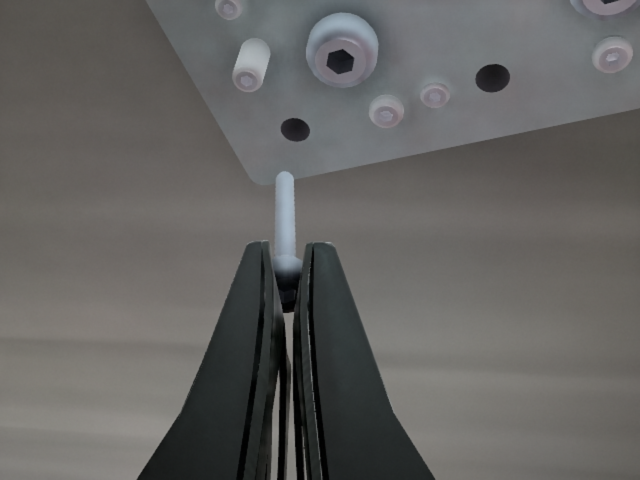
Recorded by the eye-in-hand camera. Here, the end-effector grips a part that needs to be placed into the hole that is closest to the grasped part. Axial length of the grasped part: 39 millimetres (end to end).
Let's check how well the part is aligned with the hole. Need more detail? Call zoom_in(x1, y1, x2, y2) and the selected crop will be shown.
zoom_in(130, 110, 400, 380)
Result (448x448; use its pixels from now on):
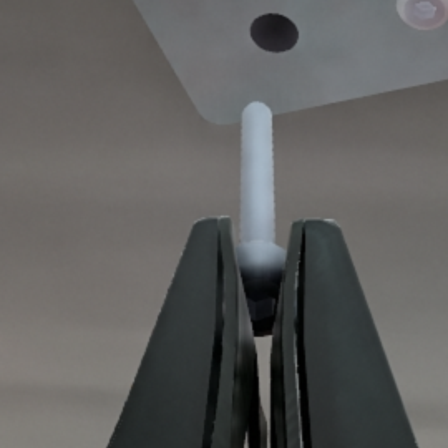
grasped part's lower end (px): [256, 113]
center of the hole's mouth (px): [274, 33]
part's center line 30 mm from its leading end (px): [257, 249]
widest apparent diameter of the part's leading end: 30 px
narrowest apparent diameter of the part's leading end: 27 px
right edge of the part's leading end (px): [271, 115]
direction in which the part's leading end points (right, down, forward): [-0.04, -0.50, 0.86]
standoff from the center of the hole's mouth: 12.3 mm
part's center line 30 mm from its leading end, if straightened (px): [212, 315]
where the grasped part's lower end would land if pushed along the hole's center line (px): [271, 46]

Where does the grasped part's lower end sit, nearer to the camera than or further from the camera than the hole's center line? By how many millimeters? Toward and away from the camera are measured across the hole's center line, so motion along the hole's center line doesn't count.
further, 2.0 mm

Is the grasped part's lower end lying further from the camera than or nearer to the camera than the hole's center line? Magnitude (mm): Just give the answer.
further, 2.0 mm

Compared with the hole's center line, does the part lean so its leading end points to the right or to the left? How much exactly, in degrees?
left, 5.4°

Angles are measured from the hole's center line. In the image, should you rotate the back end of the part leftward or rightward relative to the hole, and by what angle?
Leftward, 5.4°

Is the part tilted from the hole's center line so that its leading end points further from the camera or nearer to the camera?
further

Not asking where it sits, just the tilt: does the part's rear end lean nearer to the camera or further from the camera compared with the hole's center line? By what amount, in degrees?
nearer, 18.3°
